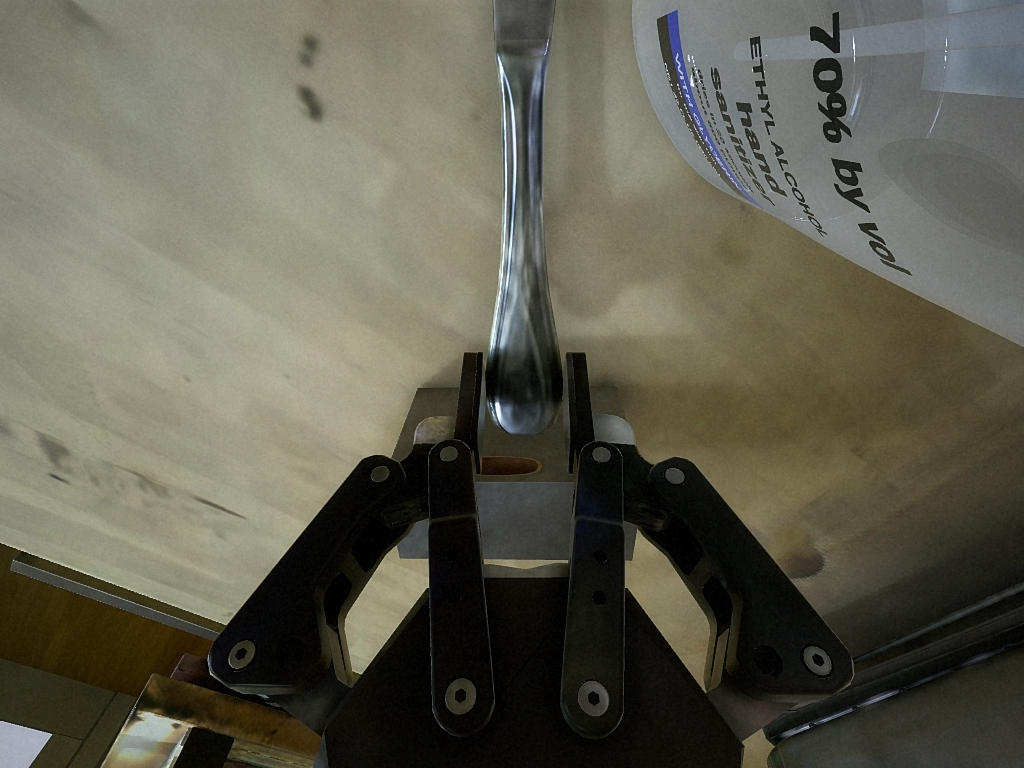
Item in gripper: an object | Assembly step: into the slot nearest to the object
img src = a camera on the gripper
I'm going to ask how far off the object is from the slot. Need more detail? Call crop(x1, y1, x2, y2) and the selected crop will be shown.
crop(320, 140, 720, 540)
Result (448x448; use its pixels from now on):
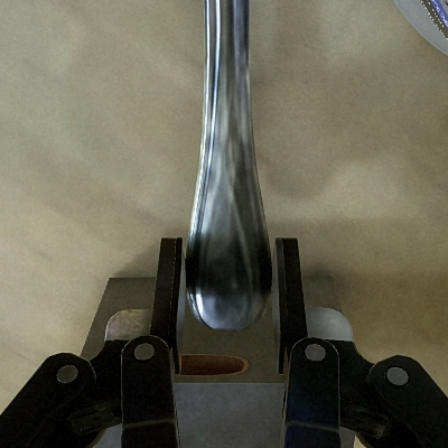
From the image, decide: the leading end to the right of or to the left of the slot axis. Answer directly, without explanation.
Right
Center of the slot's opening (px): [198, 365]
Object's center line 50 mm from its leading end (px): [228, 188]
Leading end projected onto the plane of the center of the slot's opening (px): [228, 361]
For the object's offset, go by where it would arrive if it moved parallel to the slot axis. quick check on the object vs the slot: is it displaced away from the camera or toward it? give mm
away from the camera, 1 mm
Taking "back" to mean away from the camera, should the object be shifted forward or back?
forward
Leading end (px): [228, 331]
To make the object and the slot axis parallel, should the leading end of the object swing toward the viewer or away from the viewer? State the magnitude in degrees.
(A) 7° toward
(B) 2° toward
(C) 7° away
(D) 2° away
C
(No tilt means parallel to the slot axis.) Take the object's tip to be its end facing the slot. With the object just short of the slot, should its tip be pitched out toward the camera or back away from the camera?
Back away from the camera
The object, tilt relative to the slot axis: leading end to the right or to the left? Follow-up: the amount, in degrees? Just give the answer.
Left, 2°
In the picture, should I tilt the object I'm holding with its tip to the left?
No
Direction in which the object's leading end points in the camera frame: [0.01, 0.91, 0.42]
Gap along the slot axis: 13 mm
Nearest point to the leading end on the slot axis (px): [196, 335]
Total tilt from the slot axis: 8°
